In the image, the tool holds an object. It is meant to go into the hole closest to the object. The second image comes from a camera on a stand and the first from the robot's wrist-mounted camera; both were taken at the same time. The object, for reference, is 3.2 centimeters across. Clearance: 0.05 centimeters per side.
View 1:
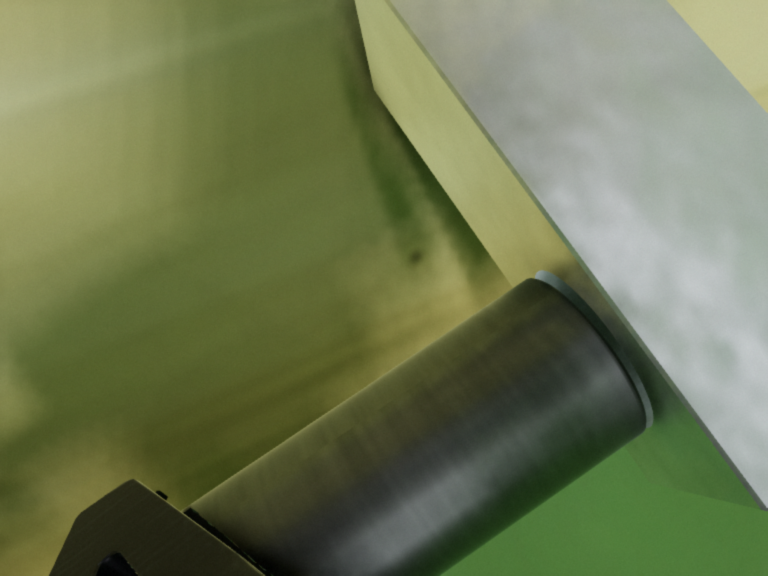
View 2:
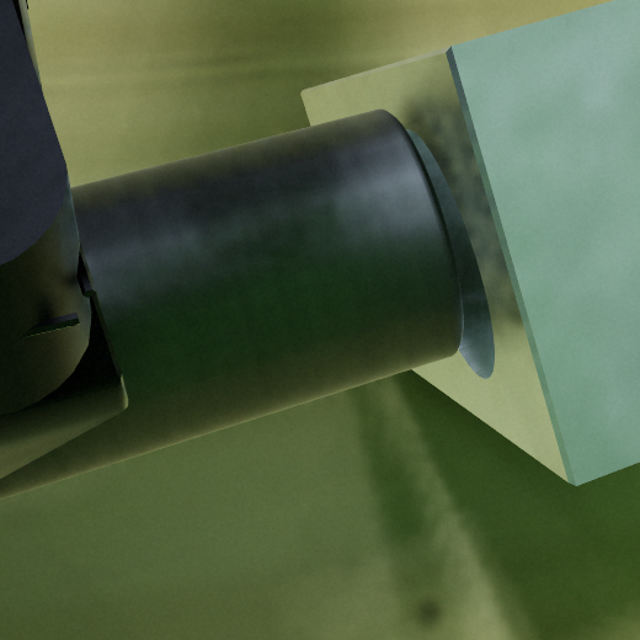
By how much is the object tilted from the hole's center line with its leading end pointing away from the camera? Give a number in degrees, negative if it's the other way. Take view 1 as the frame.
2

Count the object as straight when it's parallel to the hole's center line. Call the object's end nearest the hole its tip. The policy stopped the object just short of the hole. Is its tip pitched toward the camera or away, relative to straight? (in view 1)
Its tip is pitched away from the camera.

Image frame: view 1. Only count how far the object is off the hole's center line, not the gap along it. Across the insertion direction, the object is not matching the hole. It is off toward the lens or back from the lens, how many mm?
Toward the lens, 3.8 mm.
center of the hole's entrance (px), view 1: (589, 348)
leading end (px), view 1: (582, 353)
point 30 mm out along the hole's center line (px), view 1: (448, 438)
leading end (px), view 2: (417, 233)
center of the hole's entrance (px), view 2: (444, 255)
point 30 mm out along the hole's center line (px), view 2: (212, 330)
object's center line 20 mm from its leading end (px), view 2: (262, 277)
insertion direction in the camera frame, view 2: [0.91, -0.32, 0.26]
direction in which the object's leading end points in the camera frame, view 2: [0.91, -0.30, 0.29]
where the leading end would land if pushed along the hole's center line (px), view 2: (436, 227)
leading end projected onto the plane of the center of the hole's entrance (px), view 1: (594, 345)
